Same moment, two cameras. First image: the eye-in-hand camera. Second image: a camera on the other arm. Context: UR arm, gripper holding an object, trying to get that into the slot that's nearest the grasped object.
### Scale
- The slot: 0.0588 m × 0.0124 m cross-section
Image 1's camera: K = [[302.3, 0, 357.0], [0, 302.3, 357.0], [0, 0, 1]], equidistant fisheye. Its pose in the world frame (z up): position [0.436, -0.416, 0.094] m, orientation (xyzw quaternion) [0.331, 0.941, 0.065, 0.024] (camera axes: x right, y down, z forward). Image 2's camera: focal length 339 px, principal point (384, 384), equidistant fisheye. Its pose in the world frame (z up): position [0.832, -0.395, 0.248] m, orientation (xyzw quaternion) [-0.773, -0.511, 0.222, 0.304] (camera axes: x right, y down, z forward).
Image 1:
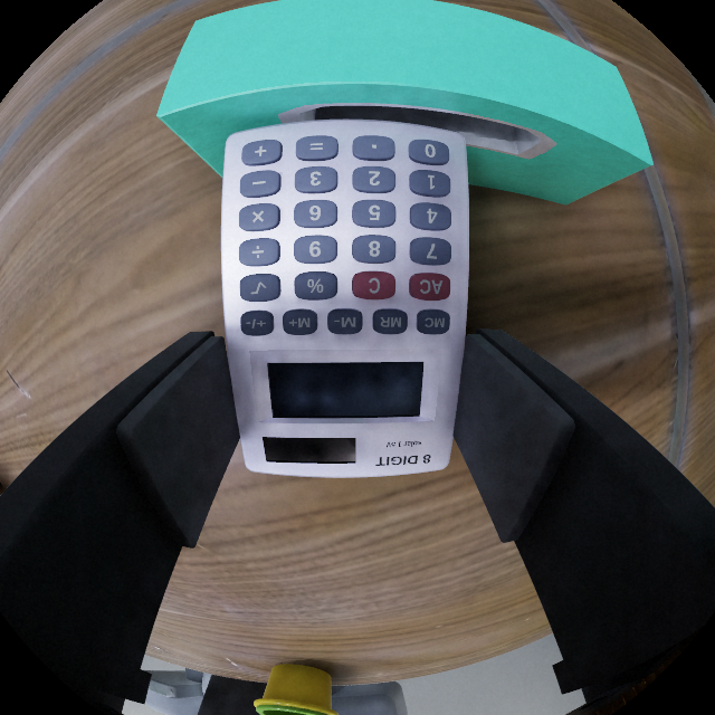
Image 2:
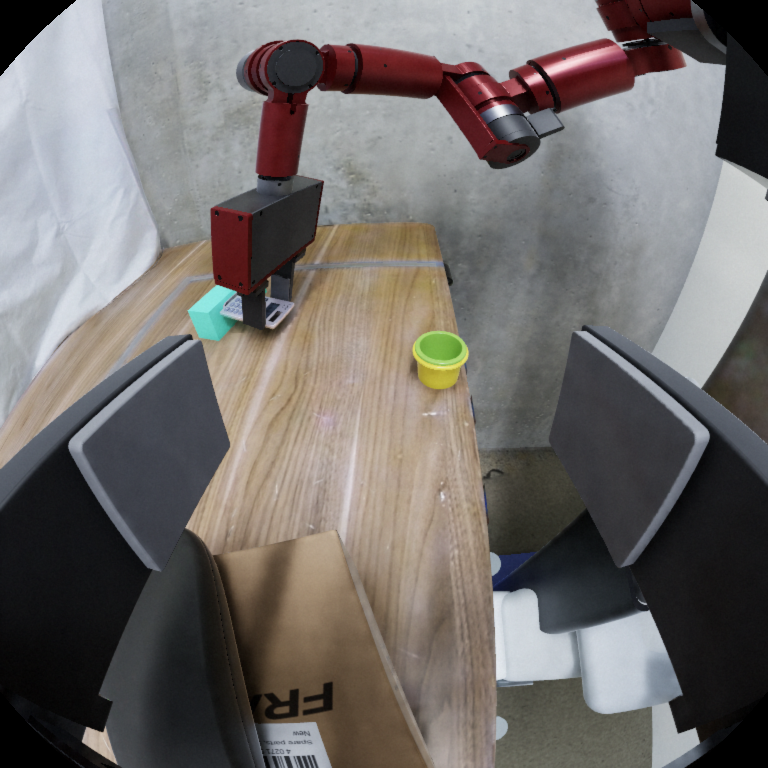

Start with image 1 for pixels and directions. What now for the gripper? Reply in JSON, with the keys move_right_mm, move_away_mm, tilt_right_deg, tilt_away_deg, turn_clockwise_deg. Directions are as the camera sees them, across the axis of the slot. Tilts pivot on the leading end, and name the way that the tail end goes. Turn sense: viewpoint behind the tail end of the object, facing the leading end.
{"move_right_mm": 18.7, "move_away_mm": 2.7, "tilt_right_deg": 0, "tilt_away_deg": -8, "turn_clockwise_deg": -2}
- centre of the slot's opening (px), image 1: (426, 125)
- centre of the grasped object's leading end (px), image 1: (346, 124)
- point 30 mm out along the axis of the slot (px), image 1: (432, 239)
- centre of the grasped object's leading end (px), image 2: (230, 303)
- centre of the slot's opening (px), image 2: (238, 296)
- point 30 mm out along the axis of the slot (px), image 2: (254, 297)
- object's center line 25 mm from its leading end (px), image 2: (245, 306)
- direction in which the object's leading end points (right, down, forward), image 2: [-0.95, -0.27, 0.13]
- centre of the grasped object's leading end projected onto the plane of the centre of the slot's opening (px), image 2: (229, 303)
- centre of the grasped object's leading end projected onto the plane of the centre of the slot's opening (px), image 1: (346, 119)

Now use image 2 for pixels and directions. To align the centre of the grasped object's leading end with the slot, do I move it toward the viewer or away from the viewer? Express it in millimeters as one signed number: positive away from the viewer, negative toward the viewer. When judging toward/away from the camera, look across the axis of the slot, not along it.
15.8

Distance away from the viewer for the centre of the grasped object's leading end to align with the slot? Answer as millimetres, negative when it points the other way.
15.8

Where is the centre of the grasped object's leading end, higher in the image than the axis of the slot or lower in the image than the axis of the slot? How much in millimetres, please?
lower, 10.3 mm

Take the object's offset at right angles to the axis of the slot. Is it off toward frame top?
No
